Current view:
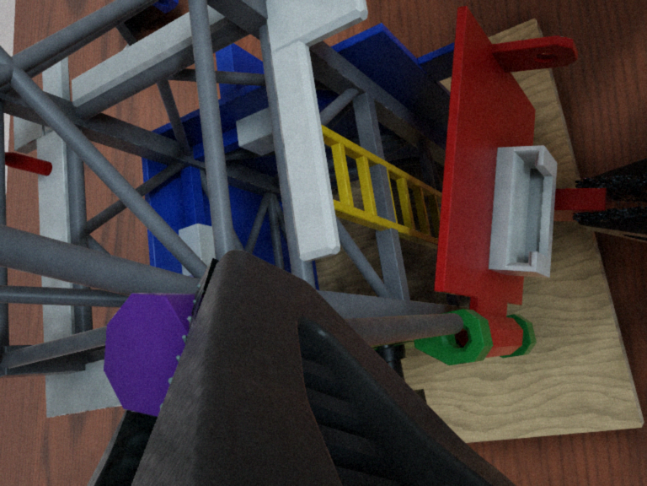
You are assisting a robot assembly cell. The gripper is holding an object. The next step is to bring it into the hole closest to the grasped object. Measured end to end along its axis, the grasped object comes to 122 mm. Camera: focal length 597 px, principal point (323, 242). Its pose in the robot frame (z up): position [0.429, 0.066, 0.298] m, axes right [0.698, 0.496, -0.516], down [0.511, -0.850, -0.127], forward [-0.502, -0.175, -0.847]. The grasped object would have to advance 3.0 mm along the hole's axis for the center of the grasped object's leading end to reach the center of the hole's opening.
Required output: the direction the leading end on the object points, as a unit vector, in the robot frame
[-0.02, 0.04, -1.00]

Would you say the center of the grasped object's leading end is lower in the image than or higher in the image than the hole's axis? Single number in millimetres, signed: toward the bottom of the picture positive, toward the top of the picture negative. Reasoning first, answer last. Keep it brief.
Leading end at (460, 322), hole at (455, 337)
Gap along the axis ≈ 3.0 mm
Pushed straight in, it lands at (463, 322)
Its miss has a component of 14.4 px toward the top of the picture
Scale that way ≈ 3.32 px/mm
Offset = 14.4 / 3.32 = 4.3 mm
Answer: -4.3

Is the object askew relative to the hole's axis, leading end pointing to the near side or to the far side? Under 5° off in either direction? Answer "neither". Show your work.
If it were straight, the object would be seen about 18° from end-on
It's seen about 19° from end-on
Its tail end leans 19 - 18 = 1° to the far side, so its leading end points to the near side
Answer: neither

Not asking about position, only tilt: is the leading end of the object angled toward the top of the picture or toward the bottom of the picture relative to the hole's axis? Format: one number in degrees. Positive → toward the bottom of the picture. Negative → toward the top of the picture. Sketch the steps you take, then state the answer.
Leading end at (460, 322)
50 mm back along its center line: (388, 329)
If it were straight, that would be at (389, 319)
The difference has a component of 9.9 px toward the bottom of the picture
At about 4.42 px/mm, that's 9.9 / 4.42 = 2.2 mm
Its tail end leans asin(2.2 / 50) = 3° that way, so its leading end points toward the top of the picture
Answer: -3

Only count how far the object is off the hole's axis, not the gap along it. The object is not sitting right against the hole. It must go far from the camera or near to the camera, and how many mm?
Far from the camera, by 2.4 mm.
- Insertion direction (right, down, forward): [0.52, 0.13, 0.85]
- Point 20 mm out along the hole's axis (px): (432, 337)
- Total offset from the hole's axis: 4.9 mm
